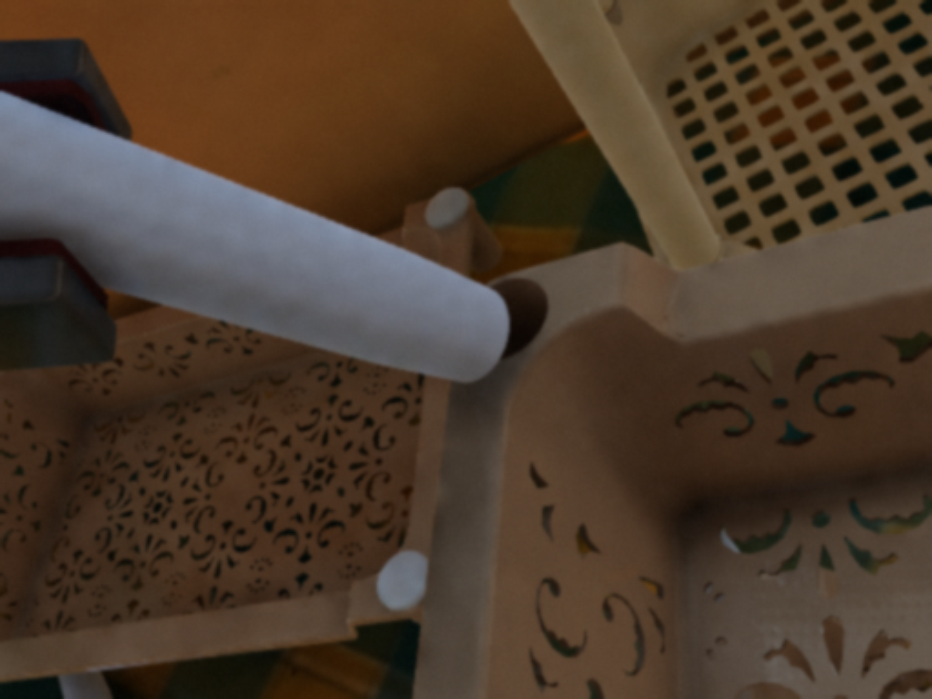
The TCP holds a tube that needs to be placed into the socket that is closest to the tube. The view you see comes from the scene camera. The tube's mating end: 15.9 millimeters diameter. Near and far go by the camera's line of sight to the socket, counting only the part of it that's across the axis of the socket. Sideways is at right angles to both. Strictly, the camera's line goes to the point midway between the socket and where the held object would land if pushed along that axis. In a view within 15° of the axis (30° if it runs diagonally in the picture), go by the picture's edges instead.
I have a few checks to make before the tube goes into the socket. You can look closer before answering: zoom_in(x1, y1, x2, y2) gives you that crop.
zoom_in(120, 0, 670, 550)
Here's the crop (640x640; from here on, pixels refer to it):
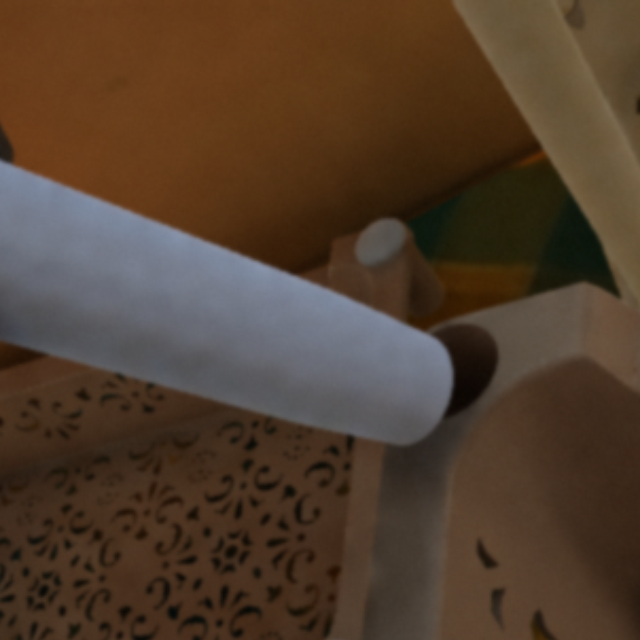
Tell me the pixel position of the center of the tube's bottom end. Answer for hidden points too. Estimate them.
(414, 390)
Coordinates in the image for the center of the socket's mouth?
(446, 371)
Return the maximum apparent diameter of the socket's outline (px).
117 px
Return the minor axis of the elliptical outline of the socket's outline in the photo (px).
81 px
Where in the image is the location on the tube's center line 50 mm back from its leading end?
(76, 278)
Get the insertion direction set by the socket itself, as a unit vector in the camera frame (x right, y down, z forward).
[0.48, 0.53, 0.70]
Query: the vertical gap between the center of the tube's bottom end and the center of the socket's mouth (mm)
7.5 mm
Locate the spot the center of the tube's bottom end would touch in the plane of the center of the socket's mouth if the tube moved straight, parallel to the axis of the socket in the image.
(440, 419)
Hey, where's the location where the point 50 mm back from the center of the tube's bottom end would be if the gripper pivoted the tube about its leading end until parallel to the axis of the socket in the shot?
(185, 134)
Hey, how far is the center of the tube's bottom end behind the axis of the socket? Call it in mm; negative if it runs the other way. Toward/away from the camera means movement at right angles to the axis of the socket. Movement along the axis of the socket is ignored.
-6.3
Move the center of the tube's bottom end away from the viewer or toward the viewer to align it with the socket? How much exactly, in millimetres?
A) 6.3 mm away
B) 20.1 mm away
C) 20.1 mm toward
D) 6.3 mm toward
A
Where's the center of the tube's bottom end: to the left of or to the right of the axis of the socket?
Left
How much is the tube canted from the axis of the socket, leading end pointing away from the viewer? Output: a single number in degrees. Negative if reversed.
1
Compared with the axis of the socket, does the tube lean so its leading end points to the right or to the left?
Right
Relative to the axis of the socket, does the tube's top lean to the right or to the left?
Left
